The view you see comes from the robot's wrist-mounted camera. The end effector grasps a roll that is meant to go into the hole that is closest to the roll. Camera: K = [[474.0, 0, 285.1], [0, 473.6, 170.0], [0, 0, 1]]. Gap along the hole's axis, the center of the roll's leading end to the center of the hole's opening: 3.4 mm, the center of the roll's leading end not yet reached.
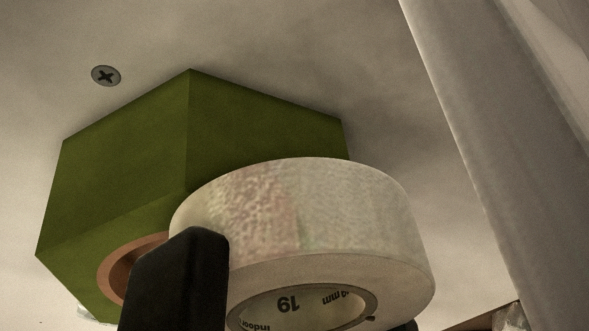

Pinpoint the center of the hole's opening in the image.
(214, 281)
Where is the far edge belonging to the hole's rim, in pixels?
(221, 317)
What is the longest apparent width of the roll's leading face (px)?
242 px
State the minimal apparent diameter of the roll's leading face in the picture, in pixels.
124 px
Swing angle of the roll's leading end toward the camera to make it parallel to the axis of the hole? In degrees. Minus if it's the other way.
1
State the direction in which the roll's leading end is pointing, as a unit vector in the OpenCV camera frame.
[-0.11, -0.79, 0.60]
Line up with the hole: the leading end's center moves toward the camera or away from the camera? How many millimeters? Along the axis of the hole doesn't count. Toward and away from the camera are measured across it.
away, 32.7 mm
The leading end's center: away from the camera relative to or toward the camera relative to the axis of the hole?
toward
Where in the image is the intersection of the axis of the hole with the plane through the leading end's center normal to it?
(214, 293)
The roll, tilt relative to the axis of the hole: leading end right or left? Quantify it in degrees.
left, 1°
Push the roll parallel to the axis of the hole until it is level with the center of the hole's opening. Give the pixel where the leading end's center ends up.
(289, 218)
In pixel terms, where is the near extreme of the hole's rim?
(204, 232)
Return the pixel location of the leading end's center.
(291, 230)
